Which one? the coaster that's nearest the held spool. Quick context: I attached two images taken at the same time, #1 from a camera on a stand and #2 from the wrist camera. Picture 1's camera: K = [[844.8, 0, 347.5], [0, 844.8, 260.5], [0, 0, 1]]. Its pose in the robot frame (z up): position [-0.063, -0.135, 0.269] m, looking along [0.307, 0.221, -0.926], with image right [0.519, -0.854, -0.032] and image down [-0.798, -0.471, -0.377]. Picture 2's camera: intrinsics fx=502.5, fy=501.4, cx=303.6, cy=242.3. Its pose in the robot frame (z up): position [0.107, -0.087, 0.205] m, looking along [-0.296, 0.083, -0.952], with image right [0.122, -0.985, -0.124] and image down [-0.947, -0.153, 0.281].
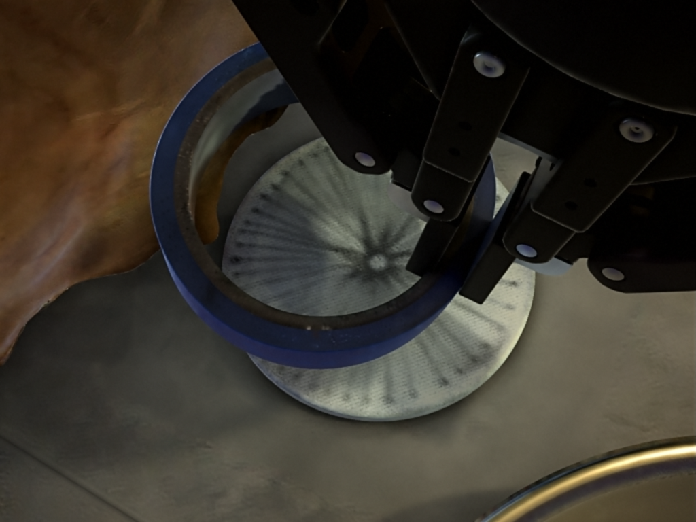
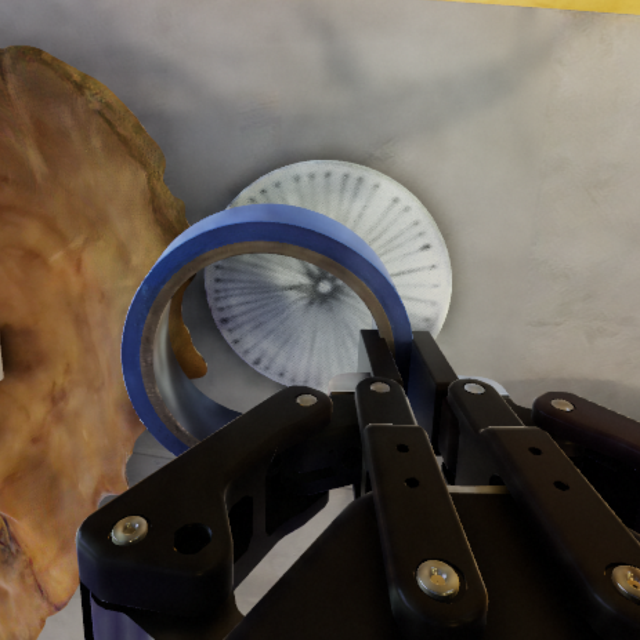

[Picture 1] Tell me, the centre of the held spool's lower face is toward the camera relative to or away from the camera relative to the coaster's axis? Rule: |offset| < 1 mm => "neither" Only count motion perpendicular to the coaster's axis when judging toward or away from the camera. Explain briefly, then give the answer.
Picture 1: leading end at (320, 213), coaster at (377, 261)
Picture 2: leading end at (270, 330), coaster at (324, 286)
Let g be the gap along the axis, d the offset away from picture 1's camera, and s the offset to the right in picture 1
s ≈ -16.8 mm
In picture 1 it looks 14.4 mm out along the axis: 0.38 g + 0.92 d + 0.07 s = 14.4
In picture 2 it looks 20.0 mm out along the axis: 0.37 g - 0.71 d - 0.59 s = 20.0
Solving: g = 33.3 mm, d = 3.2 mm
=> away
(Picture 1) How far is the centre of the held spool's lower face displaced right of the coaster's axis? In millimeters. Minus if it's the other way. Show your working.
Leading end at (320, 213), coaster at (377, 261)
Gap along the axis ≈ 33.4 mm
Pushed straight on, it lands at (326, 255)
Its miss has a component of 50.4 px left
Scale that way ≈ 3.0 px/mm
Offset = 50.4 / 3.0 = 16.8 mm
=> -16.8
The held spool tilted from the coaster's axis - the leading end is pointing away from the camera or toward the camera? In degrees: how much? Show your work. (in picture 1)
Leading end at (320, 213)
20 mm back along its center line: (323, 186)
If it were straight, that would be at (315, 181)
The difference has a component of 4.7 px toward the camera
At about 3.23 px/mm, that's 4.7 / 3.23 = 1.5 mm
Its rear end leans asin(1.5 / 20) = 4° that way, so its leading end points away from the camera
=> away, 4°
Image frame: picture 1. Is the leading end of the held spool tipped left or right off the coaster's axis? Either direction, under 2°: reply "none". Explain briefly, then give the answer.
Leading end at (320, 213)
20 mm back along its center line: (323, 186)
If it were straight, that would be at (315, 181)
The difference has a component of 7.6 px right
At about 3.63 px/mm, that's 7.6 / 3.63 = 2.1 mm
Its rear end leans asin(2.1 / 20) = 6° that way, so its leading end points left
=> left
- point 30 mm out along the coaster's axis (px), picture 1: (377, 223)
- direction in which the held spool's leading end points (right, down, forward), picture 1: [-0.08, 0.31, 0.95]
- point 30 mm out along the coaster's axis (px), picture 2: (317, 316)
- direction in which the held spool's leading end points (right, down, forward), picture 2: [0.00, -0.30, 0.95]
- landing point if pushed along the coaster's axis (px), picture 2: (285, 295)
